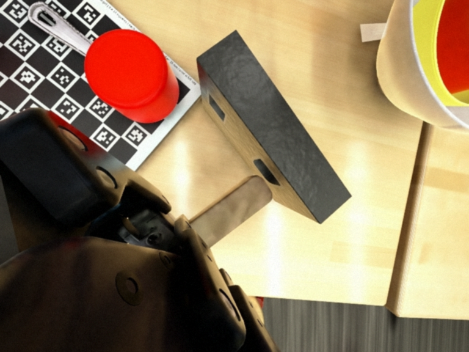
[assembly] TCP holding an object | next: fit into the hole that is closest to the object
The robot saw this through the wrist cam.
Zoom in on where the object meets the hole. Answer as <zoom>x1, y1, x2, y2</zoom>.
<zoom>190, 150, 310, 270</zoom>
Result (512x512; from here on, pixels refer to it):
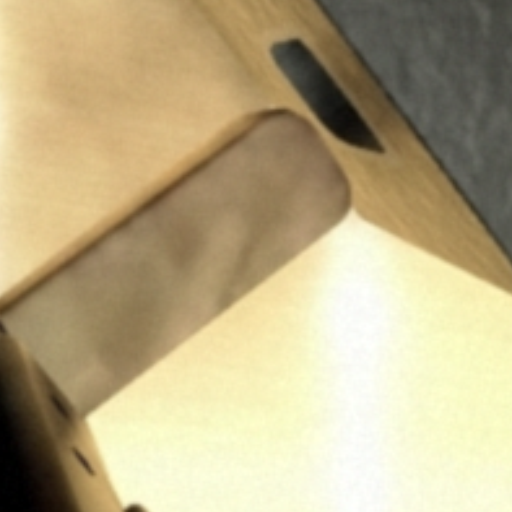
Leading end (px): (301, 148)
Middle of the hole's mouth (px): (320, 95)
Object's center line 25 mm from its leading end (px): (209, 224)
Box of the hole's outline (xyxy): [270, 39, 384, 153]
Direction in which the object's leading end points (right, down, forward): [0.76, -0.57, 0.31]
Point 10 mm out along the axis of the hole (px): (282, 127)
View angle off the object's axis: 66.5 deg
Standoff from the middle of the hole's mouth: 8.8 mm
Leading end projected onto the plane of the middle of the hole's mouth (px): (333, 121)
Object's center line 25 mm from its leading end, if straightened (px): (206, 227)

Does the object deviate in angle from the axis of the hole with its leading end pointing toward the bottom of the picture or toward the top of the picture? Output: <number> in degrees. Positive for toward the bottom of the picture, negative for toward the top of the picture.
0.5

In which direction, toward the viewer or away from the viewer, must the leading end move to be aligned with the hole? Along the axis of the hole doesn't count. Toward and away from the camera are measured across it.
Toward

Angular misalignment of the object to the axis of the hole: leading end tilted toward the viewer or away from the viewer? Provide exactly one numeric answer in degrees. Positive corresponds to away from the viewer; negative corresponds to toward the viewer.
13.5

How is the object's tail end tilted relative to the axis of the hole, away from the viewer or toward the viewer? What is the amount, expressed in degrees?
Toward, 13.5 deg

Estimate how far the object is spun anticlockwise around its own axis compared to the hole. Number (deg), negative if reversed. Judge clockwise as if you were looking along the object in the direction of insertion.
-2.4
